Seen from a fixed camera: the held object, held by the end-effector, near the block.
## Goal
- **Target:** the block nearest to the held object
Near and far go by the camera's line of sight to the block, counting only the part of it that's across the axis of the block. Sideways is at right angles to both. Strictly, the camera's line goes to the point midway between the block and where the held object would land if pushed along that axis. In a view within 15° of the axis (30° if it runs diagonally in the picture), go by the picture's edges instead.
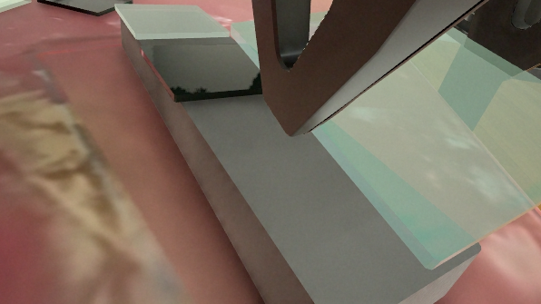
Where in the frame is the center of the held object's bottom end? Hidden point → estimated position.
(412, 87)

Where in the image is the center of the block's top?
(307, 164)

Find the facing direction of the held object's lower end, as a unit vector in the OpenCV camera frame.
[-0.11, 0.70, 0.70]

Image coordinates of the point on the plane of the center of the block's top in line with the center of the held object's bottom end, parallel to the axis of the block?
(369, 182)

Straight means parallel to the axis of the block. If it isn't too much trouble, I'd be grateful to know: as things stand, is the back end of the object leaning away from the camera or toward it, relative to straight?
Toward

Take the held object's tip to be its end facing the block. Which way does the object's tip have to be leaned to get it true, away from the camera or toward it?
Toward

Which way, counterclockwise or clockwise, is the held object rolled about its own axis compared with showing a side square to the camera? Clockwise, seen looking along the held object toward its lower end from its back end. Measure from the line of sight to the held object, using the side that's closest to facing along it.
clockwise
